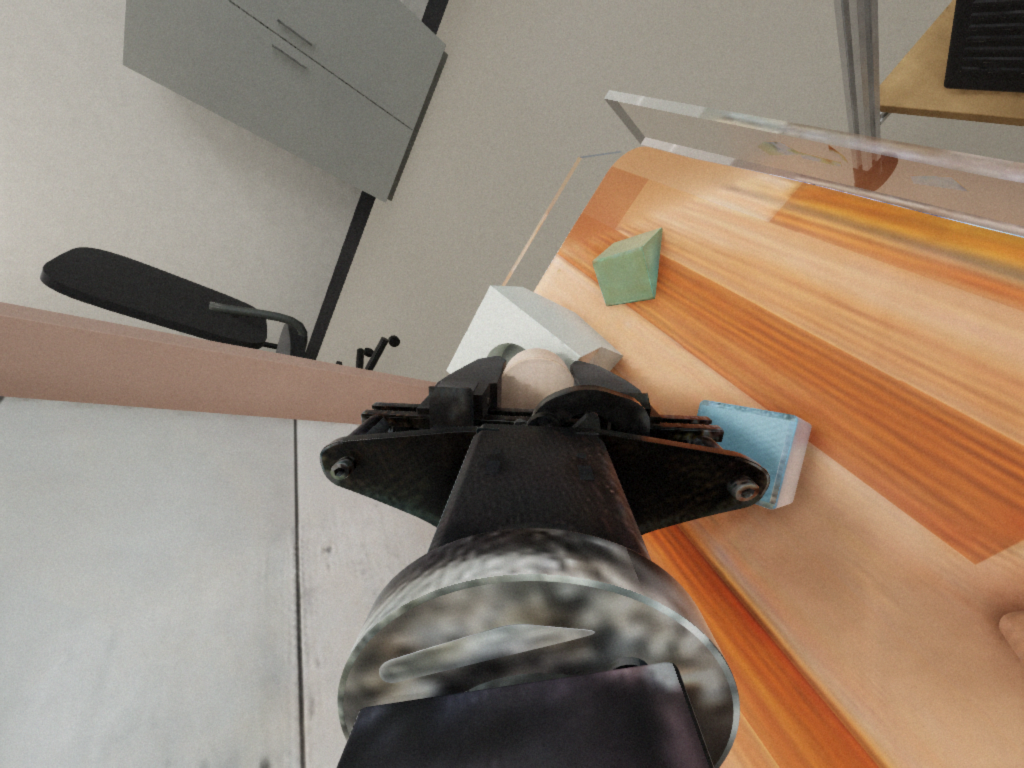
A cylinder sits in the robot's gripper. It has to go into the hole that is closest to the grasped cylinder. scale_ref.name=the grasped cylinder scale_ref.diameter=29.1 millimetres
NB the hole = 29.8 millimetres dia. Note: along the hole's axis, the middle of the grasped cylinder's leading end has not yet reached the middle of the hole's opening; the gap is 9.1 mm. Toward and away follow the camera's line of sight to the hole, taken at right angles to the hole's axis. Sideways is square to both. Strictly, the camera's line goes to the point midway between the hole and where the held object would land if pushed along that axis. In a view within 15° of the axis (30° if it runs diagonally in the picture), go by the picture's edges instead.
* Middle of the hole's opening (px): (509, 374)
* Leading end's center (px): (536, 381)
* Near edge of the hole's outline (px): (535, 362)
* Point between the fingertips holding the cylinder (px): (536, 385)
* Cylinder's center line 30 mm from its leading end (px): (536, 399)
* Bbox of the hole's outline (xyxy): [483, 343, 538, 404]
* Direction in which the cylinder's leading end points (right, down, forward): [0.06, -0.21, 0.98]
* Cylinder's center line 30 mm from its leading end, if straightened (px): (500, 400)
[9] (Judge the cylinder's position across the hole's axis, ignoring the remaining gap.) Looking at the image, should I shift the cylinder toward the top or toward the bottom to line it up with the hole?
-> Shift it toward the top of the image.
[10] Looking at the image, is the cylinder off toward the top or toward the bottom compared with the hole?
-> It's off toward the bottom of the image.
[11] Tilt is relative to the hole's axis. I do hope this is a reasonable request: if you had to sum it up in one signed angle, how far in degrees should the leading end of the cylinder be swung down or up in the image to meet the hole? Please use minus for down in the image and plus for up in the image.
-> -9°
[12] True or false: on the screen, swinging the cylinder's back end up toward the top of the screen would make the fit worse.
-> False
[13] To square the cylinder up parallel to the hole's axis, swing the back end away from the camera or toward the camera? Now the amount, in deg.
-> Away, 24°
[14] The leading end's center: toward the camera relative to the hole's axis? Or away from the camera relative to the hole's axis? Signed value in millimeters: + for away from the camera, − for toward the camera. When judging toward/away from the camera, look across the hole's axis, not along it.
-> -16.0
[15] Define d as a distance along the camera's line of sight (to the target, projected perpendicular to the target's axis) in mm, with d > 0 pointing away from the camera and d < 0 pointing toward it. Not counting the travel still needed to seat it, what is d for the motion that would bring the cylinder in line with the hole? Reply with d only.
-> 16.0
